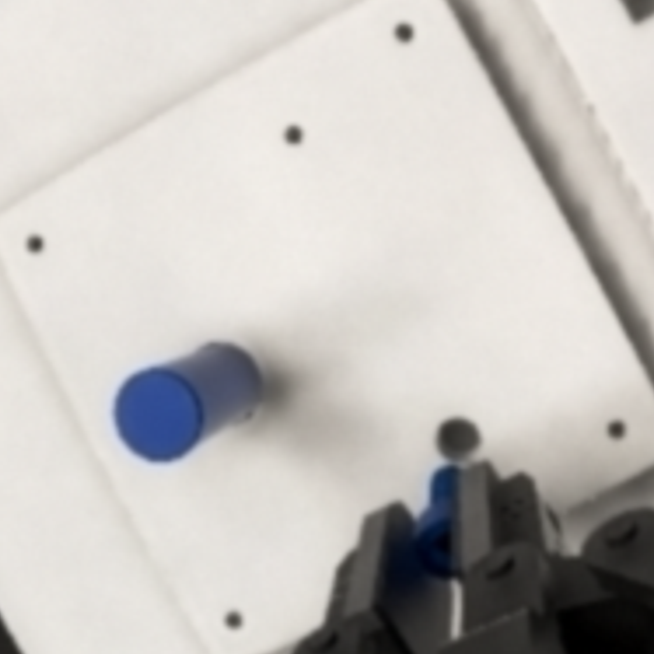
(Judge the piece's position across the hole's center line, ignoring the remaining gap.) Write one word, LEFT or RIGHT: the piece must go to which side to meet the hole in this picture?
RIGHT
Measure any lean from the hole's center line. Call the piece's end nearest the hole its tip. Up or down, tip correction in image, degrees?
Down 12°
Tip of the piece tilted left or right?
Left
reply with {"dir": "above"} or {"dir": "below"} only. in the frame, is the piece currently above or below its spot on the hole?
{"dir": "below"}
